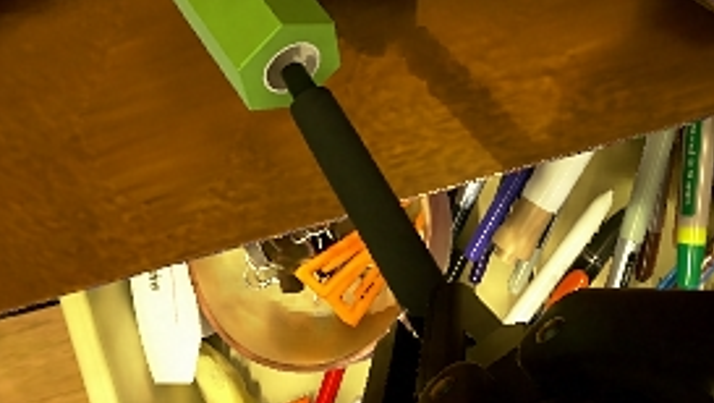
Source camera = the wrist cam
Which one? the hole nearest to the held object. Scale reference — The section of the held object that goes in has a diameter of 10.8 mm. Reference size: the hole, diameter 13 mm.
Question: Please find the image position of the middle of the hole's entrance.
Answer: (292, 68)
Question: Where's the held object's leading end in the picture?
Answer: (291, 70)
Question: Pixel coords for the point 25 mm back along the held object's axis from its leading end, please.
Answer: (340, 153)
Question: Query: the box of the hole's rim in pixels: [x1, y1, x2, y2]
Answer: [266, 45, 317, 90]
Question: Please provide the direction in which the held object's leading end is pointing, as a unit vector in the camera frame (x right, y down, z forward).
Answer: [-0.48, -0.78, 0.39]
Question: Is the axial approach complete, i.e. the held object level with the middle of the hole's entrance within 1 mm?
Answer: yes
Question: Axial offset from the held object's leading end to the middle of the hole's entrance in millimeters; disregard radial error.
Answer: 0.5 mm
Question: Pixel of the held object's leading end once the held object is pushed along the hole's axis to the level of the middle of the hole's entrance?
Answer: (290, 69)
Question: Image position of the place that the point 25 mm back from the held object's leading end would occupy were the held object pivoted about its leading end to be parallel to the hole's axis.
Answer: (349, 147)
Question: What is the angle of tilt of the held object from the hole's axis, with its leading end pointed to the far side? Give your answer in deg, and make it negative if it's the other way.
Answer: 0
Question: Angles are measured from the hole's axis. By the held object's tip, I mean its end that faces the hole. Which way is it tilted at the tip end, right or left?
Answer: right
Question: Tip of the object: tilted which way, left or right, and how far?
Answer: 5° to the right
